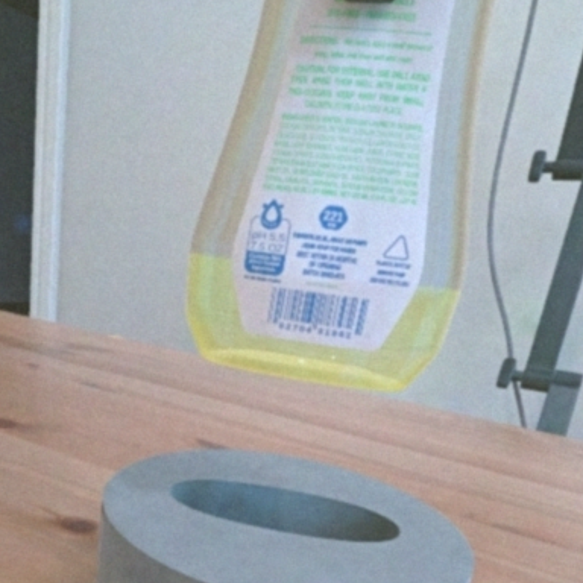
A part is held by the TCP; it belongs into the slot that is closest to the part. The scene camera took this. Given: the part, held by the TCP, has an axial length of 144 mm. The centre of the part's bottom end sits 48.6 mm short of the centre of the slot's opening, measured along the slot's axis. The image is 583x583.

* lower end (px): [300, 369]
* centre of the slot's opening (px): [281, 508]
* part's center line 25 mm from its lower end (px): [317, 285]
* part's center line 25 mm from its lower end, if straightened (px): [316, 285]
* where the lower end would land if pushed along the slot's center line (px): [273, 514]
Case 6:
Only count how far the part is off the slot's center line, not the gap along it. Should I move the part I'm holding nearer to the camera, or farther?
I should move it farther.
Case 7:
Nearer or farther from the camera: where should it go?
farther
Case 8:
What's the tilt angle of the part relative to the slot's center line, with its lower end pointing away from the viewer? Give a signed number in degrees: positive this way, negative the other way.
0
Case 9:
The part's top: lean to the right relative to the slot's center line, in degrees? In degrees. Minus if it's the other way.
+1
